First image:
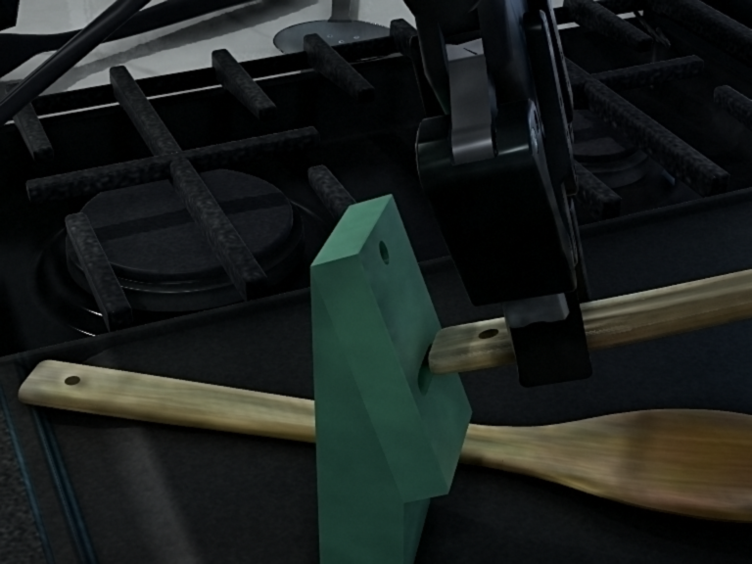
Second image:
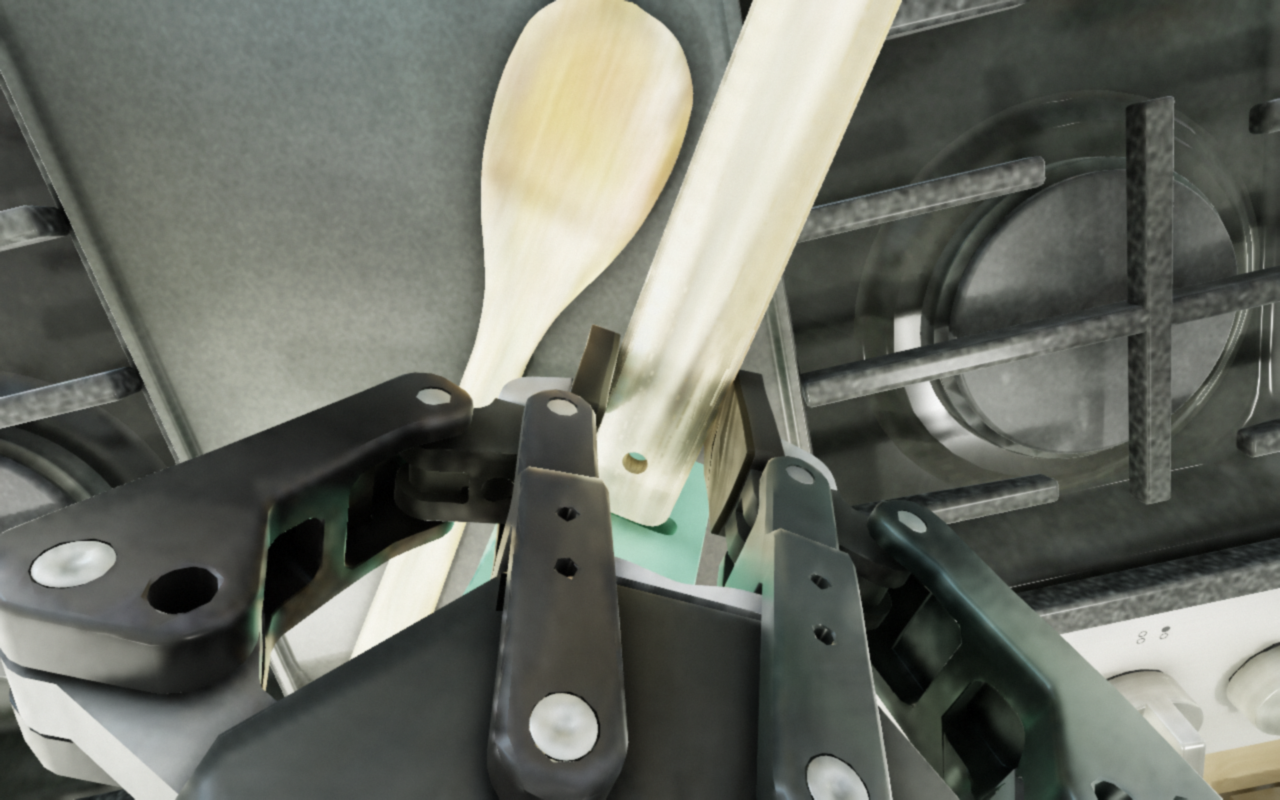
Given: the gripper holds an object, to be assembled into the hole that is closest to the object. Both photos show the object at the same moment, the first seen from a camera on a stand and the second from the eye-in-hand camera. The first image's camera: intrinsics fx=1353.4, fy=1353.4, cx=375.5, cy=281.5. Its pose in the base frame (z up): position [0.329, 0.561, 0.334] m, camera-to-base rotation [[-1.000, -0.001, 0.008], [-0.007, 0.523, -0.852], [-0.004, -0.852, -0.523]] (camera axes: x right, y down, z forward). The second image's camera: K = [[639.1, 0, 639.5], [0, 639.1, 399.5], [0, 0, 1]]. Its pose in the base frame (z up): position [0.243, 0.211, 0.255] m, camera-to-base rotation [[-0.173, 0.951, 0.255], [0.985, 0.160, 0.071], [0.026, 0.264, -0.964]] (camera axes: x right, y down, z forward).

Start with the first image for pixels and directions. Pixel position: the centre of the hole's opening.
[427, 368]
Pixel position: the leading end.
[434, 352]
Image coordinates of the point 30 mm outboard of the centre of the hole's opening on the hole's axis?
[522, 346]
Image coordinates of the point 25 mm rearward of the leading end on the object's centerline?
[513, 334]
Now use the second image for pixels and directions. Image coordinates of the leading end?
[616, 506]
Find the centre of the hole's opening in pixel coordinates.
[629, 510]
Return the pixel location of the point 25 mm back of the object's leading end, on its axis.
[645, 436]
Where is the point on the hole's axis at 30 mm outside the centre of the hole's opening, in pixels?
[665, 429]
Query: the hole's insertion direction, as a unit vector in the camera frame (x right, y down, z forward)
[-0.30, 0.76, 0.58]
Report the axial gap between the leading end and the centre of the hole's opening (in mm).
2.7
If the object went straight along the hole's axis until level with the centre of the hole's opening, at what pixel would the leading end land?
[613, 513]
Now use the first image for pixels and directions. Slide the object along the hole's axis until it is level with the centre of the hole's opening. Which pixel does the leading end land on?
[426, 354]
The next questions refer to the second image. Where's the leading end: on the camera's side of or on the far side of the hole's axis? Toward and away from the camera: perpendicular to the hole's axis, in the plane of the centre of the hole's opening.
camera's side
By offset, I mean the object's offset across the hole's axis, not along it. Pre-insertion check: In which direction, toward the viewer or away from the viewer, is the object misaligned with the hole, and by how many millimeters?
Toward the viewer, 3.4 mm
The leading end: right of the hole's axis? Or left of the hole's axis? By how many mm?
3.3 mm left
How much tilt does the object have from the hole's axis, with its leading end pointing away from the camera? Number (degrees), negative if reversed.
-1
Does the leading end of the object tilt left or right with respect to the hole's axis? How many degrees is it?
1° right
